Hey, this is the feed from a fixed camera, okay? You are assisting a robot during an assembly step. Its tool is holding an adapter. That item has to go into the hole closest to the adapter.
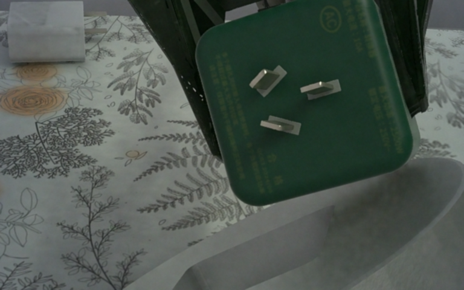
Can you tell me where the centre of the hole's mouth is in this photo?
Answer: (245, 262)
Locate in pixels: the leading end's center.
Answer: (337, 183)
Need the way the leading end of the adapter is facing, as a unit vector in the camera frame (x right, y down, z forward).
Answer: [0.26, 0.96, -0.04]
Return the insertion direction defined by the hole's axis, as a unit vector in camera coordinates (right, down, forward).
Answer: [0.45, 0.89, 0.09]
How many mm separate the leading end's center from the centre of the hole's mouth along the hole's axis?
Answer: 8.2 mm
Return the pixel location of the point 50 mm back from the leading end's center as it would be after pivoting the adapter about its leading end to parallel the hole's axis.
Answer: (270, 46)
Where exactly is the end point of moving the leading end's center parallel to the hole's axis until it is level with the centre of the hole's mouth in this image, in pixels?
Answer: (348, 206)
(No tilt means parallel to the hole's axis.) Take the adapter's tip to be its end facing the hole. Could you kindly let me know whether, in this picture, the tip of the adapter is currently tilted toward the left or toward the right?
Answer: The tip is tilted toward the left.
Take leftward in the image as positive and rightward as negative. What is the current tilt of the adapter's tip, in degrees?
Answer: 11°
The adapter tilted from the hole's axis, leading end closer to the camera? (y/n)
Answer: yes
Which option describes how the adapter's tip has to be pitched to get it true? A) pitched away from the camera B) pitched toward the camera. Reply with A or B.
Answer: A
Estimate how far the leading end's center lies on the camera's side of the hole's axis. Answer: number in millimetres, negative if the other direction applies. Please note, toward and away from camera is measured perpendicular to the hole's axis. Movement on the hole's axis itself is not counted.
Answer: -7.6
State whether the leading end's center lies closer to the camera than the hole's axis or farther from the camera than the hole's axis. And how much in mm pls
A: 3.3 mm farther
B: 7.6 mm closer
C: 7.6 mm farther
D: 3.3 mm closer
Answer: C
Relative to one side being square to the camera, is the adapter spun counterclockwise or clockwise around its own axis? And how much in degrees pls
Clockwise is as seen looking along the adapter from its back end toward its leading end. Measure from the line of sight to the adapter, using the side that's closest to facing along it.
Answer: clockwise, 9°
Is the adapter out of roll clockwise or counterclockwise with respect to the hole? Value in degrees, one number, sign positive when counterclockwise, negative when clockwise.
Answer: 0
